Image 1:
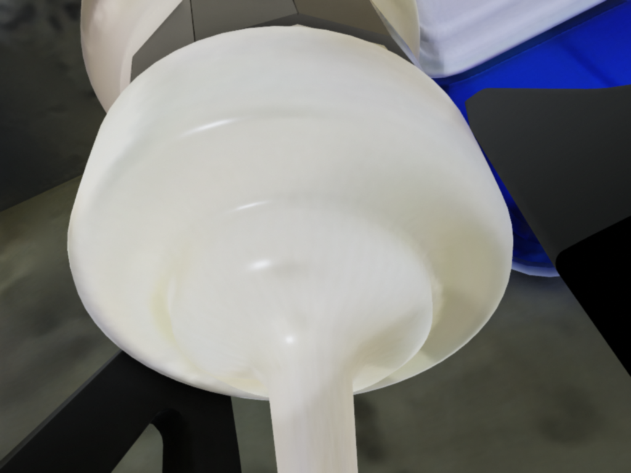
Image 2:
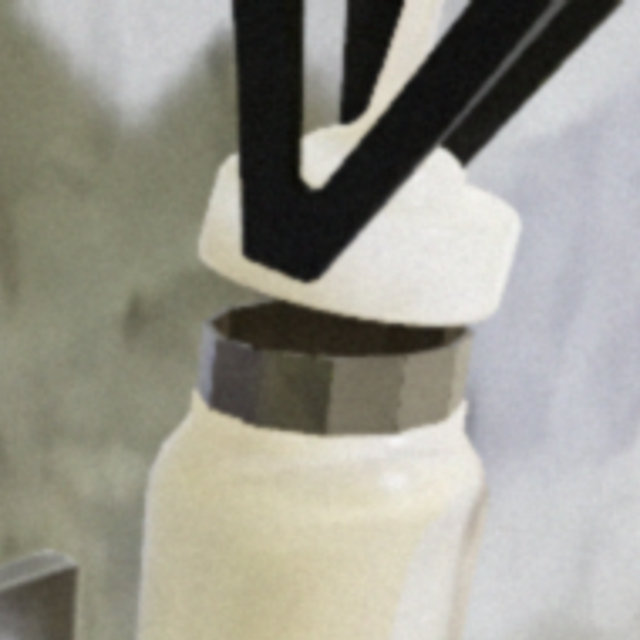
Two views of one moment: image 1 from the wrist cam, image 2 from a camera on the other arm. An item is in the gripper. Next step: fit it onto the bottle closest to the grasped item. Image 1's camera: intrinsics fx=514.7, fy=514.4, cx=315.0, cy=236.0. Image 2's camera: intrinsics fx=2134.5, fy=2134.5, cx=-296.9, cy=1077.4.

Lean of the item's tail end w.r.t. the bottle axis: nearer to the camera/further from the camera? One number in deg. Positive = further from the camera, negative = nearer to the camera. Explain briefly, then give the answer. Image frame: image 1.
If it were straight, the item would be seen about 47° from end-on
It's seen about 41° from end-on
Its tail end leans 47 - 41 = 6° nearer to the camera, so its leading end points further from the camera
=> -6
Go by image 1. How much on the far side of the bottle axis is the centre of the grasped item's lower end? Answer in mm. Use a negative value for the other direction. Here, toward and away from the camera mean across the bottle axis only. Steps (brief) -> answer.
Image 1: leading end at [295, 207], bottle at [289, 170]
Image 2: leading end at [344, 281], bottle at [336, 326]
Let g be the gap along the axis, d the offset away from image 1's camera, and s the offset to the right in image 1
s ≈ -0.7 mm
In image 1 it looks 5.5 mm out along the axis: 0.68 g + 0.73 d = 5.5
In image 2 it looks 8.1 mm out along the axis: 0.97 g + 0.16 d - 0.16 s = 8.1
Solving: g = 8.3 mm, d = -0.2 mm
=> -0.2
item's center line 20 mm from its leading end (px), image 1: [305, 315]
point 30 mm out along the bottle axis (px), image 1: [333, 333]
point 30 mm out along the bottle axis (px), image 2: [357, 158]
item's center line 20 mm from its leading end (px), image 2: [376, 170]
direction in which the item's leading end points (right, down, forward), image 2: [-0.12, 0.81, 0.58]
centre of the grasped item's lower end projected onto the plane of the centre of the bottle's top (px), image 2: [339, 325]
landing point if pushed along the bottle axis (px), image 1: [285, 170]
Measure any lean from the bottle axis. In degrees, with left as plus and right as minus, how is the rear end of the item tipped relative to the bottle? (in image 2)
-9°
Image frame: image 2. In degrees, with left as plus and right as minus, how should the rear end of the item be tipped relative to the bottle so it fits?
+9°
